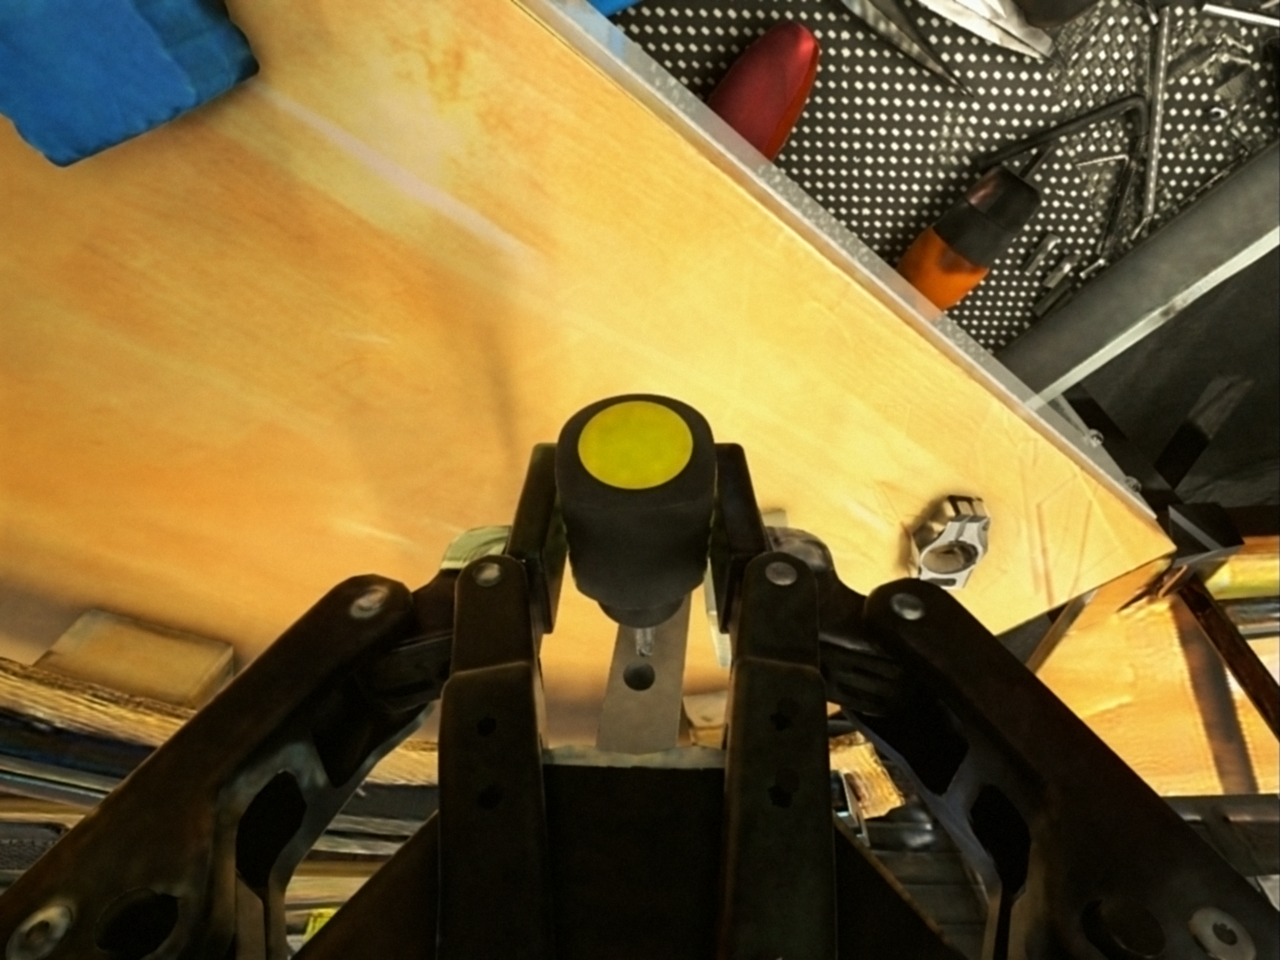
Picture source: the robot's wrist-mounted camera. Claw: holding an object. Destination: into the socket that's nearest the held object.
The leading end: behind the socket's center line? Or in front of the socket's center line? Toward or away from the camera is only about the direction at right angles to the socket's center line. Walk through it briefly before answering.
Leading end at [645, 655], socket at [639, 675]
Gap along the axis ≈ 4.9 mm
Pushed straight in, it lands at [644, 663]
Its miss has a component of 12.8 px away from the viewer
Scale that way ≈ 2.93 px/mm
Offset = 12.8 / 2.93 = 4.4 mm
So: Behind
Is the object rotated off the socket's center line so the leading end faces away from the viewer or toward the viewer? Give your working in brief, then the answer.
If it were straight, the object would be seen about 30° from end-on
It's seen about 23° from end-on
Its rear end leans 30 - 23 = 7° toward the viewer, so its leading end points away from the viewer
So: Away
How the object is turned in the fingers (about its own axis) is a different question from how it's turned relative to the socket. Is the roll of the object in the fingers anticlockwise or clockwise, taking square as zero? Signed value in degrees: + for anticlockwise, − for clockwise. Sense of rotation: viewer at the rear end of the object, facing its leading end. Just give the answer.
-8
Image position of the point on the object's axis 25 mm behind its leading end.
[643, 618]
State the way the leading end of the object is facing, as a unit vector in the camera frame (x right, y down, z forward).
[0.03, 0.62, 0.78]
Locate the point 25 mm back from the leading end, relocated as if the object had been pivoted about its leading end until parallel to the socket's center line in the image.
[651, 609]
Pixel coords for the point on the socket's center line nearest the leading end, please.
[640, 667]
